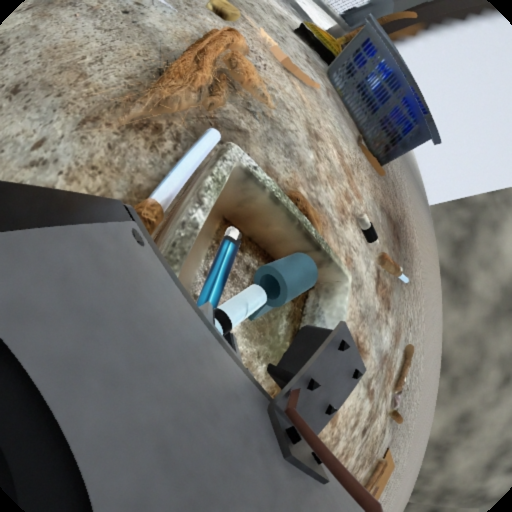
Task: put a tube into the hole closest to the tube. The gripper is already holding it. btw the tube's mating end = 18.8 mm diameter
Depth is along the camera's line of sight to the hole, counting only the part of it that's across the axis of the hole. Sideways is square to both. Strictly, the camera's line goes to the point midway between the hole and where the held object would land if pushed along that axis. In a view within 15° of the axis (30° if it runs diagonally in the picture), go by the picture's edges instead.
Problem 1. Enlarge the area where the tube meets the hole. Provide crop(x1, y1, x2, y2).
crop(190, 230, 320, 360)
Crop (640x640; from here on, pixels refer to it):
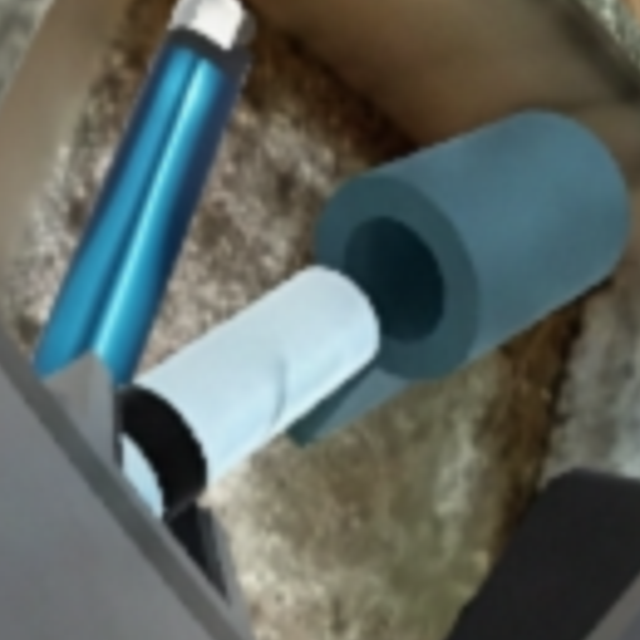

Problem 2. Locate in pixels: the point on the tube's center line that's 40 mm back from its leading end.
(168, 436)

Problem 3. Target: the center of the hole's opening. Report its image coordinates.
(392, 280)

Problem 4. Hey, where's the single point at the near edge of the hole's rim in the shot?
(436, 258)

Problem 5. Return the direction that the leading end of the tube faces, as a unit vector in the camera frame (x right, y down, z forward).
[0.61, -0.33, 0.72]

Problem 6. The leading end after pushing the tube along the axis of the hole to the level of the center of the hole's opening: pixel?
(351, 308)

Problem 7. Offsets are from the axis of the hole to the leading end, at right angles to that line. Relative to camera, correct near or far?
Near

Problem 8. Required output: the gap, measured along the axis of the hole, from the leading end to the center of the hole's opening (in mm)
4 mm

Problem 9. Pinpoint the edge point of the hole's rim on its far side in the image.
(352, 300)

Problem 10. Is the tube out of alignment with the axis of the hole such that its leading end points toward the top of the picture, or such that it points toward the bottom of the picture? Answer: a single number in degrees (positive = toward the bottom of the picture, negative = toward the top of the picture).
-8

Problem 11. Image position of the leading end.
(334, 317)

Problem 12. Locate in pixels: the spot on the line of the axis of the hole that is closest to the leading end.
(374, 289)

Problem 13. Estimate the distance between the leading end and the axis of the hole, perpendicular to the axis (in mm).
12 mm
